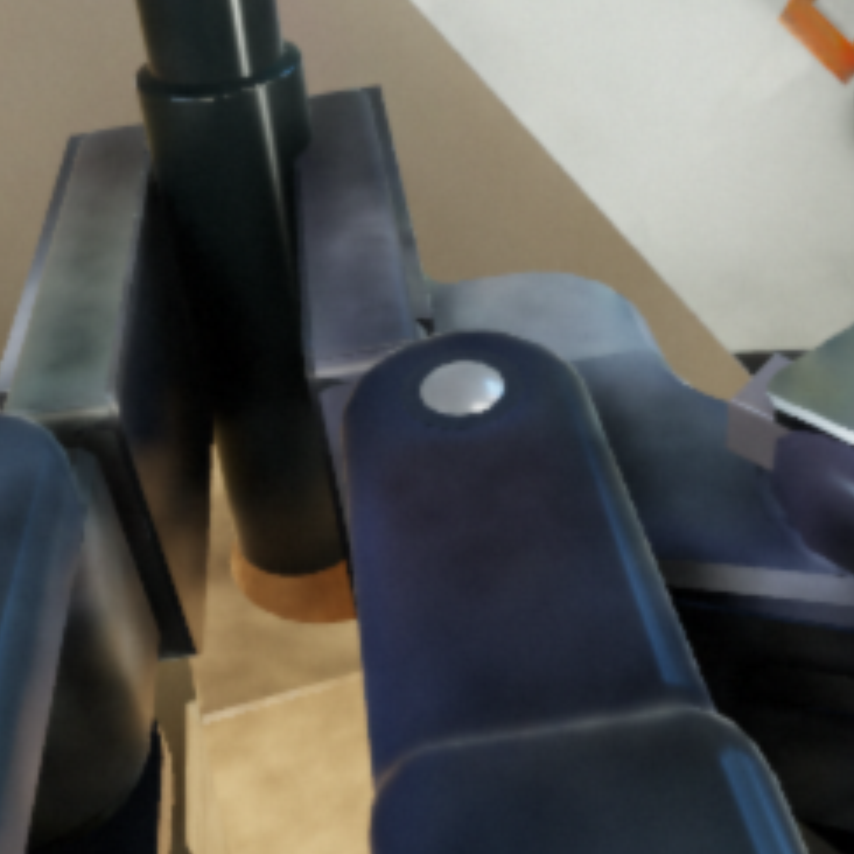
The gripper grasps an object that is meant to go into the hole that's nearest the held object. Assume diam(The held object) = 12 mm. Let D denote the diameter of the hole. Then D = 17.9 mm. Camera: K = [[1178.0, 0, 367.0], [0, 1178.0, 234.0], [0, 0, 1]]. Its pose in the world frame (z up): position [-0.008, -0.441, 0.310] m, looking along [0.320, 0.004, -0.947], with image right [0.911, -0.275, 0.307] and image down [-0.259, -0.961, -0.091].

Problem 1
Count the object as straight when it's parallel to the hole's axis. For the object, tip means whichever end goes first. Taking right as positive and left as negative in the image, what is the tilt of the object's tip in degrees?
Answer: 1.7°
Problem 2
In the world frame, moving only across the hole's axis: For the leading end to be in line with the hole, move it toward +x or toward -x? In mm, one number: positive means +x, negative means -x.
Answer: 1.7
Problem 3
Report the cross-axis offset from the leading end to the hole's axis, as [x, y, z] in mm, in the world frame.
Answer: [1.7, -1.2, 2.0]
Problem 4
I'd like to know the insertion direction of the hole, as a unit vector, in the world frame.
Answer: [0.00, -0.86, -0.51]
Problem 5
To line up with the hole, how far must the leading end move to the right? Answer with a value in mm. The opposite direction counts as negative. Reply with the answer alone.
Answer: 2.3
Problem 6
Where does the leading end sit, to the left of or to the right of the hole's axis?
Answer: Left
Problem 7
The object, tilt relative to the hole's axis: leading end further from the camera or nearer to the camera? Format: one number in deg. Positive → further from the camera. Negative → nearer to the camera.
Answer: 0.7
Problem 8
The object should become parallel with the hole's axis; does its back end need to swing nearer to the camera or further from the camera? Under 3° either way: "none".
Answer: none
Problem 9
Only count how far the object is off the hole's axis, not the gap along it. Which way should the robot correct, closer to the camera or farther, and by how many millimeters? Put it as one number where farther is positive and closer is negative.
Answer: -1.7 mm
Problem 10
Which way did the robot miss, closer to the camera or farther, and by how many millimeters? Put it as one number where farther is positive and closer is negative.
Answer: +1.7 mm
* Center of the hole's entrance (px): x=330, y=545
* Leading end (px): x=302, y=528
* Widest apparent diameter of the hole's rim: 202 px
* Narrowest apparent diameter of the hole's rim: 143 px
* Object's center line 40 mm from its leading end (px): x=228, y=120
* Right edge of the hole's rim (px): x=430, y=530
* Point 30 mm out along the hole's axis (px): x=293, y=252
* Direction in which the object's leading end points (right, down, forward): [0.11, 0.86, 0.49]
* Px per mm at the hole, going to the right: 11.3
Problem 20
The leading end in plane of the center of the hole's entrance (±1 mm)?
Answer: Yes
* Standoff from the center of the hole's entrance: 0.9 mm
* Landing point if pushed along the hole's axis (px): x=303, y=536
